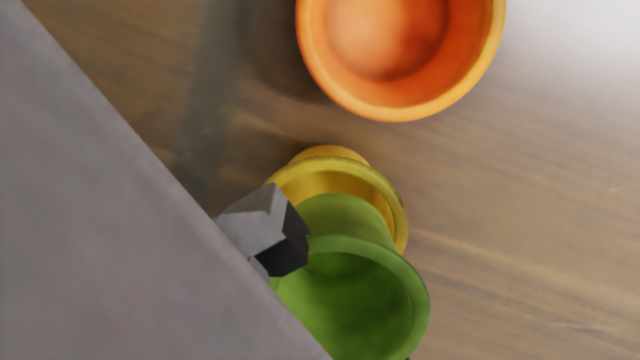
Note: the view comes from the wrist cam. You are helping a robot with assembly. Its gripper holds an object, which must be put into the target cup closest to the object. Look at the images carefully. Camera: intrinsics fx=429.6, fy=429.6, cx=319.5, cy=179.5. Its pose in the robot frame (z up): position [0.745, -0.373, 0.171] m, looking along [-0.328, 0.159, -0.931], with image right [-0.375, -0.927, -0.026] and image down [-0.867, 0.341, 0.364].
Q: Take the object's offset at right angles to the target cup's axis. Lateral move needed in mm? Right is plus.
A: -2.3 mm
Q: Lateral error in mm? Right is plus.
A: 2.3 mm
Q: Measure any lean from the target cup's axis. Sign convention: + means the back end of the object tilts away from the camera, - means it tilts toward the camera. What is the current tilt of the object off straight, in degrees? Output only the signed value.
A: +4
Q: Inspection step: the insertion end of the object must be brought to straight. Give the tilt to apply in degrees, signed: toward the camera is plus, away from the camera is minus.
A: -4°
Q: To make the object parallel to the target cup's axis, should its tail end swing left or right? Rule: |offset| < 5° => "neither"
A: neither
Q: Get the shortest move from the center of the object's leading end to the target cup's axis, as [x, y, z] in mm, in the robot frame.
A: [0.8, 2.2, 0.0]
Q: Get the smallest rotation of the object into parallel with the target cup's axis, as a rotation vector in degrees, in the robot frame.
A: [2, 4, 0]
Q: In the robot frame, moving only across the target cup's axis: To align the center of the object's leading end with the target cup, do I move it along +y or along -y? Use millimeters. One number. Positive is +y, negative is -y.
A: 2.2
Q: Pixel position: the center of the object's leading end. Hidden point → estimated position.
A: (334, 238)
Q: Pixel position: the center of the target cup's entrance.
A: (327, 234)
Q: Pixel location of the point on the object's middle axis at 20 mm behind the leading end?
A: (333, 276)
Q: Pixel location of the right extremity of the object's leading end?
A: (388, 239)
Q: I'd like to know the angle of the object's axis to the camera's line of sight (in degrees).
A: 33
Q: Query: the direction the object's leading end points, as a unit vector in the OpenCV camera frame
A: [0.04, -0.43, 0.90]
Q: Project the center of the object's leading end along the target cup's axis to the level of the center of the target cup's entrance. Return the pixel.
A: (334, 234)
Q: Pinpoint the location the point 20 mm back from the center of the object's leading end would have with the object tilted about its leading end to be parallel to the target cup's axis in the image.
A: (334, 271)
